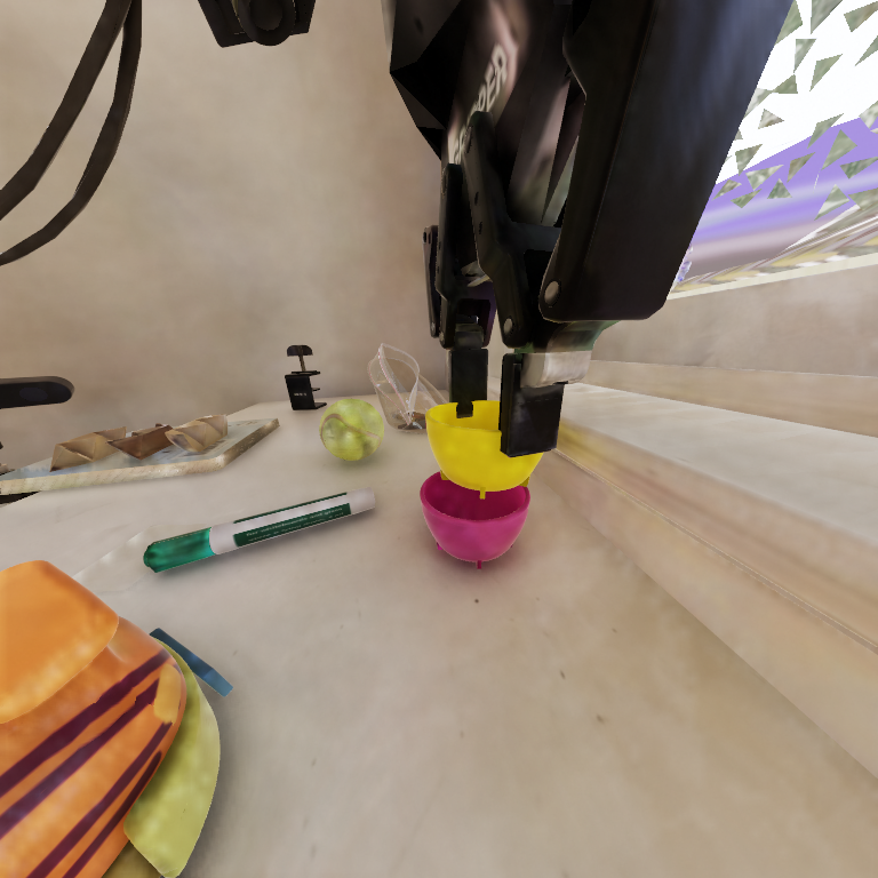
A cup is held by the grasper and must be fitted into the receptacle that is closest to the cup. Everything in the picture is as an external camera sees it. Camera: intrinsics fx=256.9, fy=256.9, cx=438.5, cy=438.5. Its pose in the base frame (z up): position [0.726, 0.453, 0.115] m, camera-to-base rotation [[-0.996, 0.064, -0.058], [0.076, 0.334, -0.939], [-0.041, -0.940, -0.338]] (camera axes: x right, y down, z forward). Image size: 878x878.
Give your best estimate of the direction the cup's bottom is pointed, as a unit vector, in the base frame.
[0.03, 0.00, -1.00]
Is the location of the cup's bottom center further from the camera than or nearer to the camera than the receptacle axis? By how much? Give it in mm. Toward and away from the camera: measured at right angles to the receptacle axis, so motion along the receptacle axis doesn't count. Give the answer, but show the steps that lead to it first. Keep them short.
Bottom at (483, 476), receptacle at (473, 488)
Gap along the axis ≈ 8.9 mm
Pushed straight in, it lands at (483, 490)
Its miss has a component of 2.1 px nearer to the camera
Scale that way ≈ 0.97 px/mm
Offset = 2.1 / 0.97 = 2.2 mm
Answer: 2.2 mm nearer
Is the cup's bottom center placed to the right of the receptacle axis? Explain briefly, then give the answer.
Bottom at (483, 476), receptacle at (473, 488)
Gap along the axis ≈ 8.9 mm
Pushed straight in, it lands at (483, 490)
Its miss has a component of 9.9 px to the right
Scale that way ≈ 1.87 px/mm
Offset = 9.9 / 1.87 = 5.3 mm
Answer: yes
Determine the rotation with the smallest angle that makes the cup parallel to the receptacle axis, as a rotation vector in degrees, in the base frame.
[0, 1, 0]
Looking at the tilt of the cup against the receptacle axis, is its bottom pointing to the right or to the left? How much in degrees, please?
1° left
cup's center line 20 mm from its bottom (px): (485, 440)
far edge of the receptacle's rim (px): (474, 466)
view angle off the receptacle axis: 59°
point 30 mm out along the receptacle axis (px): (473, 436)
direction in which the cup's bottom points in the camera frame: [0.01, 0.94, 0.34]
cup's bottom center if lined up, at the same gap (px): (473, 473)
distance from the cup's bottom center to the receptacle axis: 5.7 mm
